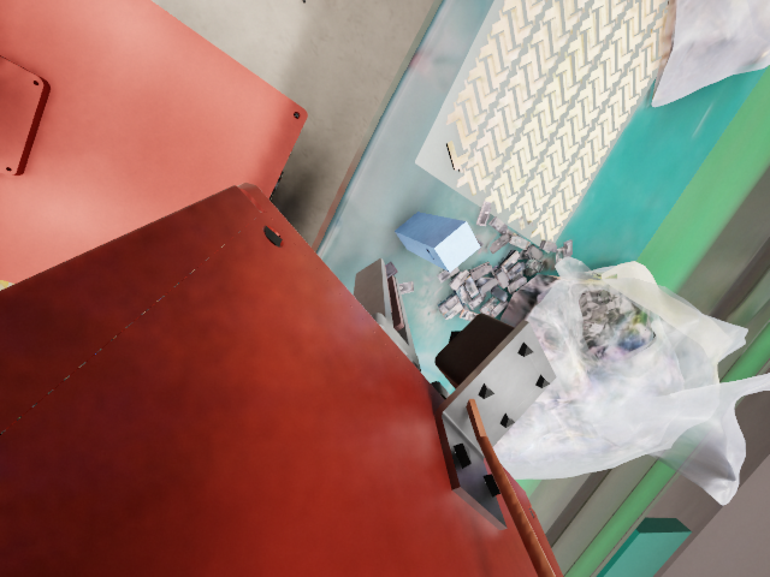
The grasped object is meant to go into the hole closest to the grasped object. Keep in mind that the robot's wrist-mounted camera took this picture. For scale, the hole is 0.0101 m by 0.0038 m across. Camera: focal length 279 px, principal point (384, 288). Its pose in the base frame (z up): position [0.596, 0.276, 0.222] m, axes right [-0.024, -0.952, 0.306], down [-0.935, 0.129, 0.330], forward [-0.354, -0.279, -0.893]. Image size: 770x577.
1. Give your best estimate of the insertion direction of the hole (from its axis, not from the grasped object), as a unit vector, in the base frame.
[0.57, -0.82, 0.00]
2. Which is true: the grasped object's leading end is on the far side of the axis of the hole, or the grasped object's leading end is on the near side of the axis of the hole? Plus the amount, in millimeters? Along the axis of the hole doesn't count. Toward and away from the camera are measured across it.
Unclear from this view: somewhere between 9.0 mm to the near side and 6.0 mm to the far side. I'd look again from closer, or from another side.
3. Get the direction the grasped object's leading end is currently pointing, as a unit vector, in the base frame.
[0.56, -0.83, 0.03]
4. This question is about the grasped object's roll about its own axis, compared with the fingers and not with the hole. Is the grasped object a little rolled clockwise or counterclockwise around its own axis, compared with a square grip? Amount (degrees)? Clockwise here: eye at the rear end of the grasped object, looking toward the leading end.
Can't tell exactly from this view: somewhere between 34° clockwise and 8° counterclockwise. A closer look or another angle would help.
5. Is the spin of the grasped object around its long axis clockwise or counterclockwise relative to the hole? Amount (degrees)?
Unclear from this view: probably between 30° clockwise and 12° counterclockwise. A closer look or another angle would help.
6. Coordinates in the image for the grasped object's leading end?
(394, 266)
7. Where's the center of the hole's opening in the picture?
(430, 253)
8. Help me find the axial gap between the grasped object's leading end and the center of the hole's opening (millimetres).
23.9
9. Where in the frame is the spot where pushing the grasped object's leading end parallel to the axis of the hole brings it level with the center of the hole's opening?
(422, 243)
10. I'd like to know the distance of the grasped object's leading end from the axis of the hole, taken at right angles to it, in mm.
8.8
